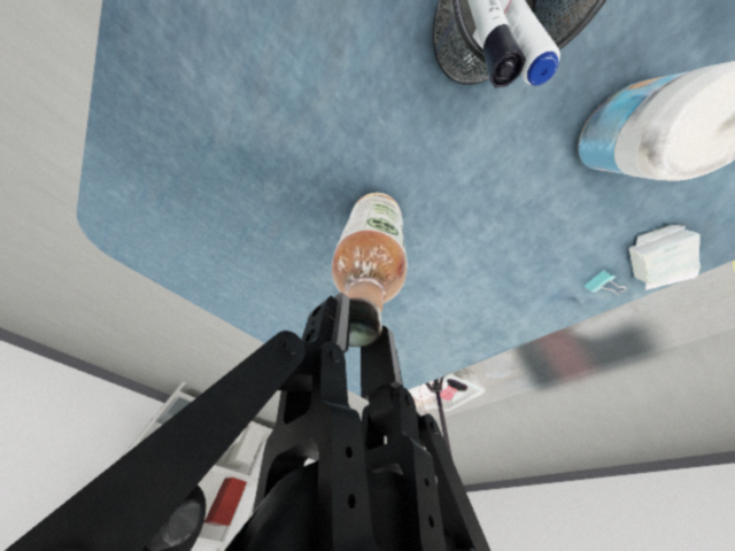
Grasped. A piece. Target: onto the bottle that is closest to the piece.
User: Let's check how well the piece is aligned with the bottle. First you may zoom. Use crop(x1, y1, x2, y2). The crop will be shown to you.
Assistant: crop(310, 240, 430, 360)
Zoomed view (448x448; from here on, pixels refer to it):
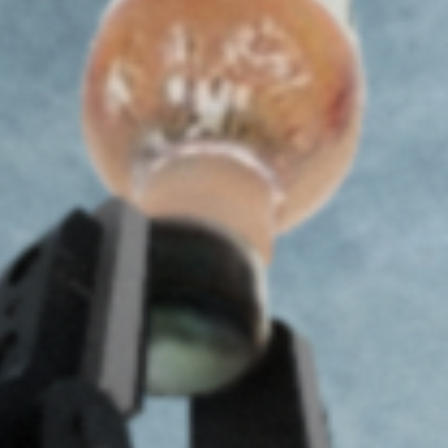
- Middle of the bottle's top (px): (200, 245)
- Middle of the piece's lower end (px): (176, 277)
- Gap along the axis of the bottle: 11.5 mm
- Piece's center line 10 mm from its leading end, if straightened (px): (168, 321)
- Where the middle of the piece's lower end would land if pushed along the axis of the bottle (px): (184, 231)
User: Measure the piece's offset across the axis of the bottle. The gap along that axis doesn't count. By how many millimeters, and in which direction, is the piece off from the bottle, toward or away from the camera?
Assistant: 2.8 mm toward the camera
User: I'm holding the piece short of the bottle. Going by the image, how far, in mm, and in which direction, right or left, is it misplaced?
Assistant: 3.4 mm, left
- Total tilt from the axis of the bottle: 5°
